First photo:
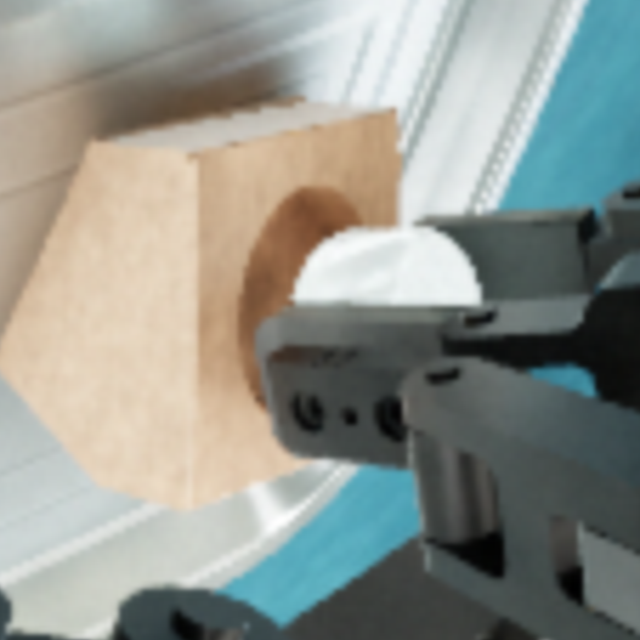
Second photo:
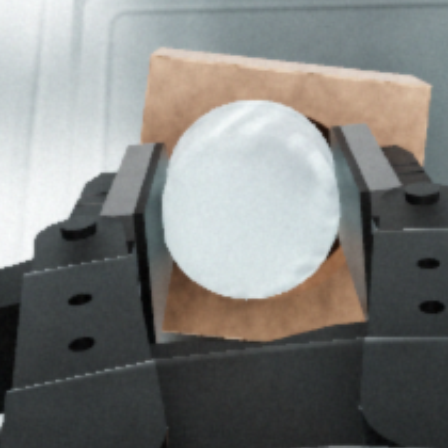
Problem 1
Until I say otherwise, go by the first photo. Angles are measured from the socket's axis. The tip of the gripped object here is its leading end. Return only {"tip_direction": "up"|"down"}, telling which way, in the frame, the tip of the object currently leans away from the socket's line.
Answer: {"tip_direction": "down"}
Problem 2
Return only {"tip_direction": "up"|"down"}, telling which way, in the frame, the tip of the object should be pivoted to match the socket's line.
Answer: {"tip_direction": "up"}
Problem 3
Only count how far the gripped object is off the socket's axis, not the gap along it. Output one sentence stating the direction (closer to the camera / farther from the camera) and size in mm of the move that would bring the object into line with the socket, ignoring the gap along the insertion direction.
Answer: Move it 6.0 mm closer to the camera.
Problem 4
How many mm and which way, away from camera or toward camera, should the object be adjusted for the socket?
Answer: 6.0 mm toward the camera.
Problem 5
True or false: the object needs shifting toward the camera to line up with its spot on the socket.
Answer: True
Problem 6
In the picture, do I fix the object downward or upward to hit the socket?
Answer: Fix it upward in the picture.
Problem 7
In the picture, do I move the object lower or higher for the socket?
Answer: Move it higher in the picture.
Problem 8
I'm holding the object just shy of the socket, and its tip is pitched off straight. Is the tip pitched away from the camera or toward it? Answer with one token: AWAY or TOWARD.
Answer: AWAY
